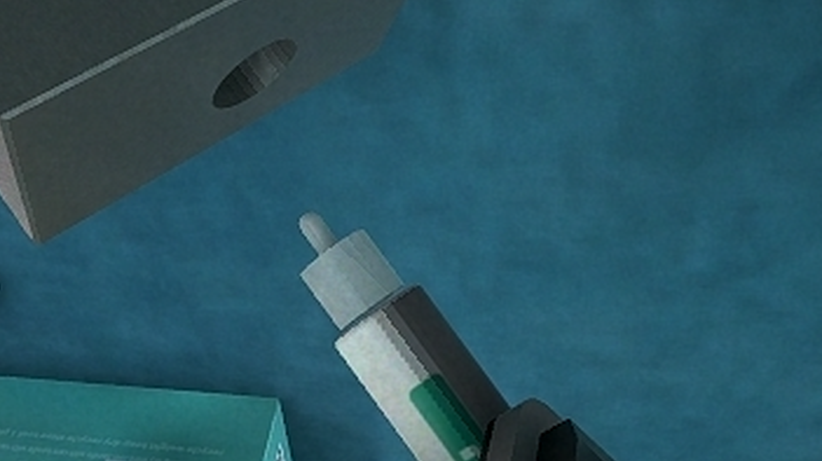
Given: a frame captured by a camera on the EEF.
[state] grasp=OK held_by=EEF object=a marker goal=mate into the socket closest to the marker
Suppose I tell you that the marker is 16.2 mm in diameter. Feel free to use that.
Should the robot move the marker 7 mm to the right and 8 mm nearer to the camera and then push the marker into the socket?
Not yet. That move goes the wrong way. Shift the marker 7 mm to the right and 8 mm further from the camera. Then push it straight in.
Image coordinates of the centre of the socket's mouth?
(254, 74)
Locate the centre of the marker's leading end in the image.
(304, 214)
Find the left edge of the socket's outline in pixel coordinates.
(213, 106)
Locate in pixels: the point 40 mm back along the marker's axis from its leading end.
(456, 422)
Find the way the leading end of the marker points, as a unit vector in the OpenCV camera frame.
[-0.58, -0.81, 0.07]
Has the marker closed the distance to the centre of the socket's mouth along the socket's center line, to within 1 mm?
No
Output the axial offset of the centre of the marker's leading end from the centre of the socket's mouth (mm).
25 mm
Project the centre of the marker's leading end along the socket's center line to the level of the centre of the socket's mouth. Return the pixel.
(211, 86)
